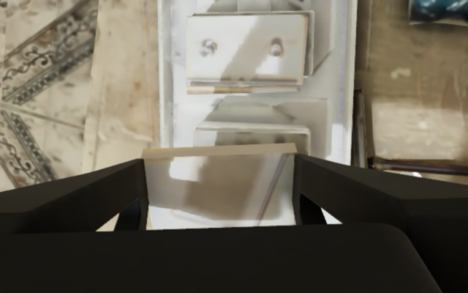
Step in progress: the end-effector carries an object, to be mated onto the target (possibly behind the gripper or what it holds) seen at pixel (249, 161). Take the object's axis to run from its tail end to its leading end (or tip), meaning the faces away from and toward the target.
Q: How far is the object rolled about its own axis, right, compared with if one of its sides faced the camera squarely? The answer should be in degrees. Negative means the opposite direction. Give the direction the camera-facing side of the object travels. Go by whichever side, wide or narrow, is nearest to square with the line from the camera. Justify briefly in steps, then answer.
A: Across its leading end, its midline runs from (149, 185) to (293, 177)
Square to the camera, that would run from (149, 182) to (293, 180)
So it's rolled about 3° left
=> -3

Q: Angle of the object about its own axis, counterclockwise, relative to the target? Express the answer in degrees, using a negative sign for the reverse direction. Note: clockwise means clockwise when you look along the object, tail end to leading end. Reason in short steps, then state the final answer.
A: Across its leading end, its midline runs from (149, 185) to (293, 177)
Matched to the target, that would run from (149, 184) to (293, 178)
So it's rolled about 1° counterclockwise
=> 1

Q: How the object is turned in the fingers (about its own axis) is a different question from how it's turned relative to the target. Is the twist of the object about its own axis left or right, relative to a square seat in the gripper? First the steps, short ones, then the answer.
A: Across its leading end, its midline runs from (149, 185) to (293, 177)
Square in the fingers, that would run from (149, 183) to (293, 179)
So it's rolled about 2° left
=> left

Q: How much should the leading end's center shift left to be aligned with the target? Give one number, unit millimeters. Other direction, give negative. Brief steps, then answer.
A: Leading end at (221, 181), target at (249, 161)
Gap along the axis ≈ 32.3 mm
Pushed straight on, it lands at (238, 161)
Its miss has a component of 11.4 px left
Scale that way ≈ 2.54 px/mm
Offset = 11.4 / 2.54 = 4.5 mm
=> -4.5

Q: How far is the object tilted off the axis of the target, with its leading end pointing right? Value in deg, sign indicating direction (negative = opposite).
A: -11

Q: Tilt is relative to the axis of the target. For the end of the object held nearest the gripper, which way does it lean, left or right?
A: right

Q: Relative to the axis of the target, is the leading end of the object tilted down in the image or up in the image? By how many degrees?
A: up, 22 degrees

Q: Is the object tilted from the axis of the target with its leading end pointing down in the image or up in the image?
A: up
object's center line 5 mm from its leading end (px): (221, 191)
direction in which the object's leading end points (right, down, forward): [-0.03, -0.53, 0.85]
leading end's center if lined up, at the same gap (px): (235, 181)
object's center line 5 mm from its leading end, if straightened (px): (218, 185)
